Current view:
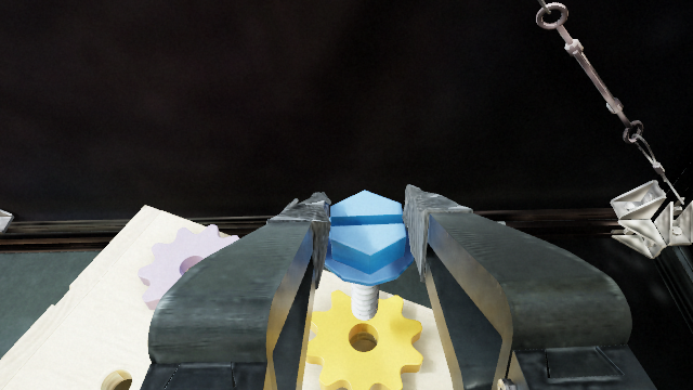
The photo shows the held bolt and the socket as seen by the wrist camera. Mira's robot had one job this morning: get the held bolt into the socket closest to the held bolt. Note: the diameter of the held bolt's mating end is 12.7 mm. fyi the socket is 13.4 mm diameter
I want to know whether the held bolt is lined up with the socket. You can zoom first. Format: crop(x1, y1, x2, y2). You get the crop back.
crop(270, 220, 440, 390)
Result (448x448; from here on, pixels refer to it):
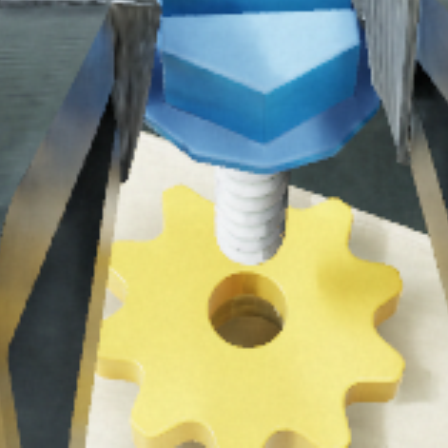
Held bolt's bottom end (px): x=251, y=233
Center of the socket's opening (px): x=247, y=308
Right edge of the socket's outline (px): x=287, y=311
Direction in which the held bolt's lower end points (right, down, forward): [0.02, 0.67, 0.74]
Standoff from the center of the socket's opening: 0.019 m
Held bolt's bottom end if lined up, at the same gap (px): x=250, y=257
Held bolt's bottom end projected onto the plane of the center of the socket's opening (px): x=248, y=285
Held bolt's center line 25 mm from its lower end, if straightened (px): x=255, y=150

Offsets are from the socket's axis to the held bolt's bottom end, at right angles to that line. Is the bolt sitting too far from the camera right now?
Yes
